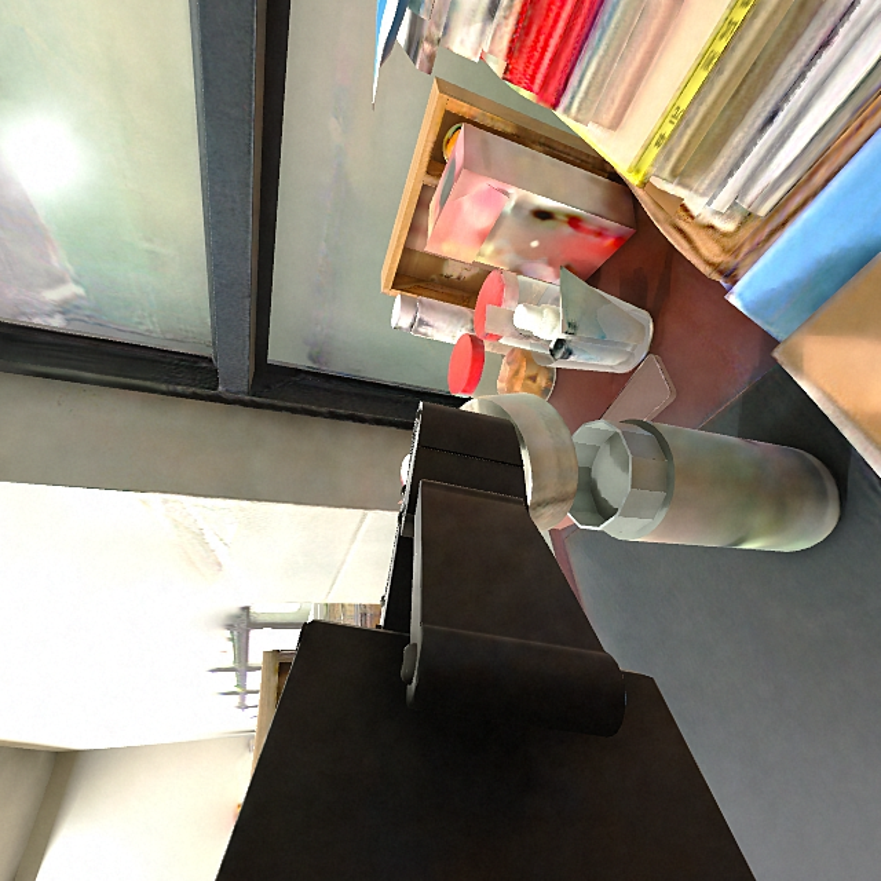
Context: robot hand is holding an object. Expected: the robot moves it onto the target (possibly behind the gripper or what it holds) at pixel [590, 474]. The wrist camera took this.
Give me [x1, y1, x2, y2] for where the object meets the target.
[390, 370, 690, 670]
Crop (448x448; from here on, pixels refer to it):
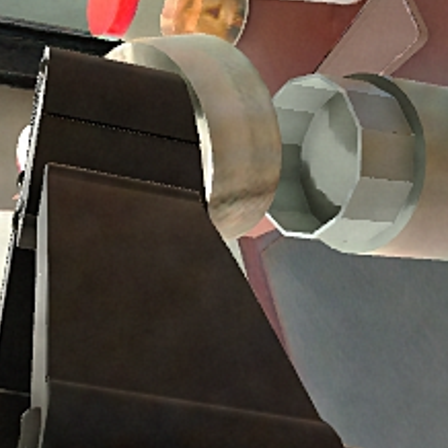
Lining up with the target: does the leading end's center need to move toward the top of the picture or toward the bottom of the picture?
down
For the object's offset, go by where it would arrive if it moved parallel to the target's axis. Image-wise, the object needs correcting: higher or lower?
Lower
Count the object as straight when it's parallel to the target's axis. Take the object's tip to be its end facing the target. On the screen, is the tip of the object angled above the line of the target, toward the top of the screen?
Yes
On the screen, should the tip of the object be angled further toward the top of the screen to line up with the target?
No
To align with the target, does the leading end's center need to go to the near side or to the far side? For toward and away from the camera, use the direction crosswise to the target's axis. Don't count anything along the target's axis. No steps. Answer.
far side
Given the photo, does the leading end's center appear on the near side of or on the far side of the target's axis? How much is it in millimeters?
near side, 9.6 mm
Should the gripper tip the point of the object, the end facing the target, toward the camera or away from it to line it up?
Toward the camera
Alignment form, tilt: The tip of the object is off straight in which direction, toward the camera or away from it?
The tip is off straight by 13° away from the camera.
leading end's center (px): [199, 137]
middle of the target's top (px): [300, 155]
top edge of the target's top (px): [310, 73]
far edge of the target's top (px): [252, 148]
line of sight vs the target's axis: 52°
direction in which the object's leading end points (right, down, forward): [0.85, -0.10, 0.52]
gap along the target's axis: 44.0 mm
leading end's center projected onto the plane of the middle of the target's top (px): [320, 153]
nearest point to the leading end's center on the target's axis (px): [183, 140]
